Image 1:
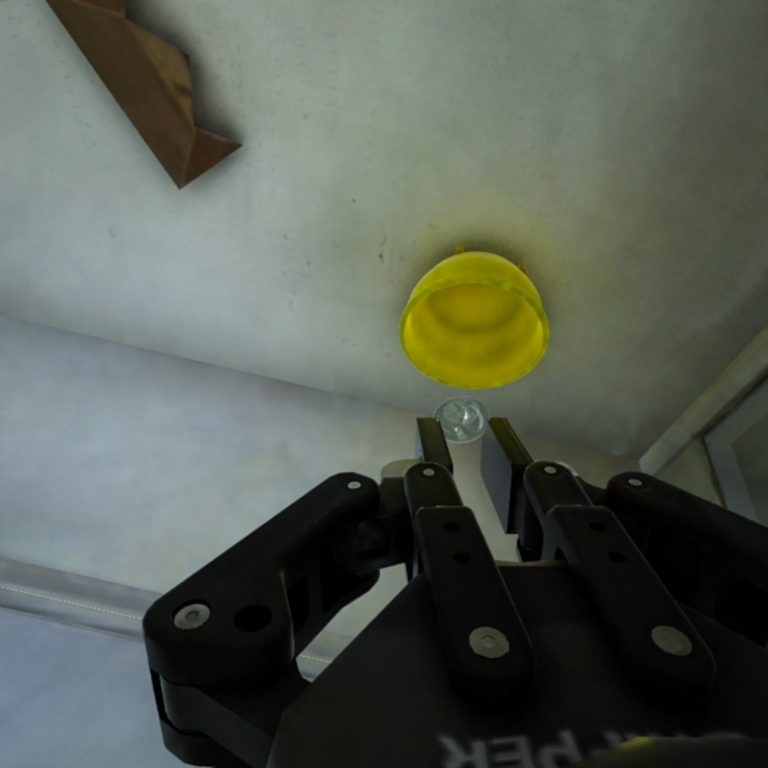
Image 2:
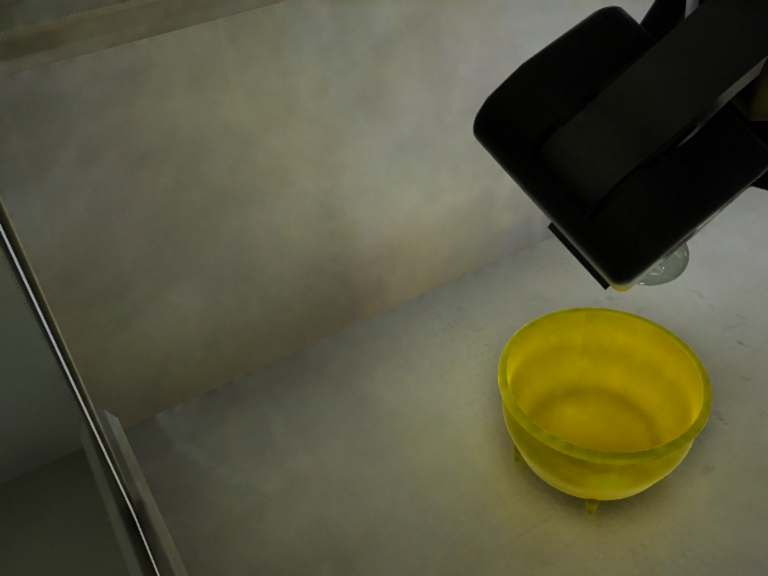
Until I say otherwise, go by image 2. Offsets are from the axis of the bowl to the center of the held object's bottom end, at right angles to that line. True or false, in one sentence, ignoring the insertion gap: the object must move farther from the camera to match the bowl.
True, it must move farther from the camera.

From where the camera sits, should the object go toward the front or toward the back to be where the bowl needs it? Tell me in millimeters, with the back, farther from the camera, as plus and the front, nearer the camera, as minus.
+1.0 mm

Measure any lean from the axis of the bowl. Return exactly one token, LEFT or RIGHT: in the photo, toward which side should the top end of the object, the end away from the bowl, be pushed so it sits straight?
RIGHT

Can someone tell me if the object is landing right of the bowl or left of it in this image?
It's landing right of it.

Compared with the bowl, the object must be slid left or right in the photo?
Left

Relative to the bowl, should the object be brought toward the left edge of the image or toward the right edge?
It should be brought toward the left edge.

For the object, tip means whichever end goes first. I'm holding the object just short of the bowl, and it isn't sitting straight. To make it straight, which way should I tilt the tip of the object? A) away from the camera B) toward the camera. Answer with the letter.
B

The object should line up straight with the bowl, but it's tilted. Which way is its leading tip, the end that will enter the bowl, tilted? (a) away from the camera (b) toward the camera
a

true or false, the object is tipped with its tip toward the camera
false
